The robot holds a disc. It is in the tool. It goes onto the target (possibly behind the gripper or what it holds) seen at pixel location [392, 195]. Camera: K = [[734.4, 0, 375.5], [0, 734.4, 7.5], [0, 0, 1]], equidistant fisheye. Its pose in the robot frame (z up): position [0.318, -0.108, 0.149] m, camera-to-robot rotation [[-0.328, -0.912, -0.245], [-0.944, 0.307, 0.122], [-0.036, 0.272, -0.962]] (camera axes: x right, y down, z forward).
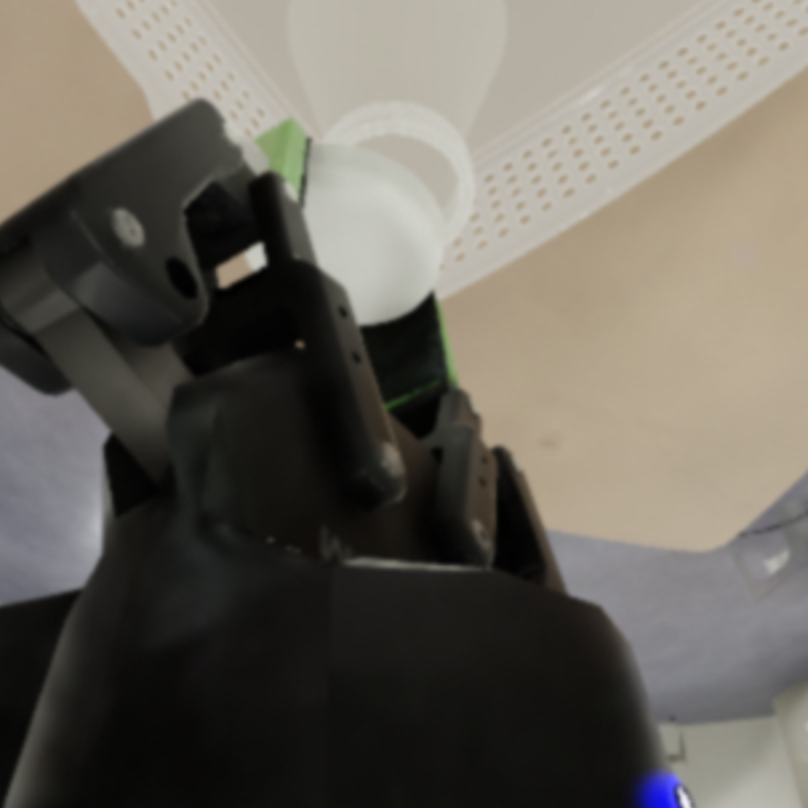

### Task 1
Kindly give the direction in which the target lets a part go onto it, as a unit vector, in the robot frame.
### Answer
[0.00, 0.00, -1.00]
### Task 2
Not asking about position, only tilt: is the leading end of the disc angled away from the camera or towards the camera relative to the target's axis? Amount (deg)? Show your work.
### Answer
If it were straight, the disc would be seen about 33° from end-on
It's seen about 42° from end-on
Its rear end leans 42 - 33 = 9° away from the camera, so its leading end points towards the camera
Answer: 9° towards
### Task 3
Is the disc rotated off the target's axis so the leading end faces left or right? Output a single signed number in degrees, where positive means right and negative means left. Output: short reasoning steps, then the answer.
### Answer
Leading end at (347, 223)
10 mm back along its center line: (338, 247)
If it were straight, that would be at (345, 244)
The difference has a component of 6.4 px left
At about 3.9 px/mm, that's 6.4 / 3.9 = 1.6 mm
Its rear end leans asin(1.6 / 10) = 9° that way, so its leading end points right
Answer: 9
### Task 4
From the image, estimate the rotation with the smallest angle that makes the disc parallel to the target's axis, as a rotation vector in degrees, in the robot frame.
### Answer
[12, 4, 0]
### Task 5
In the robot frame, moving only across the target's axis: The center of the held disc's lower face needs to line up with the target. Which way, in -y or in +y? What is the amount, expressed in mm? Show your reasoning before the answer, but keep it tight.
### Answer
Move right ≈ 11.4 mm, along [-0.40, -0.92, 0.00]
Move away from the camera ≈ -5.2 mm, along [-0.92, 0.40, 0.00]
y: 11.4 × -0.92 + -5.2 × 0.4 = -12.6 mm
Answer: 12.6 mm -y
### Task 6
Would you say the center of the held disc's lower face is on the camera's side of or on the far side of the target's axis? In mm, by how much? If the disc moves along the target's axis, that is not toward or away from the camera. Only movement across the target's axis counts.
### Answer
5.2 mm to the far side
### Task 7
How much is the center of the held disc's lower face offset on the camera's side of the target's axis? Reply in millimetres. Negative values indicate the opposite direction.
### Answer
-5.2
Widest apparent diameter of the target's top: 166 px
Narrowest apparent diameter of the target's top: 140 px
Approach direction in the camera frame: [0.04, -0.27, 0.96]
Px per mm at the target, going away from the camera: 3.1
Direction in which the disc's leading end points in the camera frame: [0.21, -0.39, 0.90]
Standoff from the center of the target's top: 8.2 mm
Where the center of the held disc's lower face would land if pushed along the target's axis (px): (349, 208)
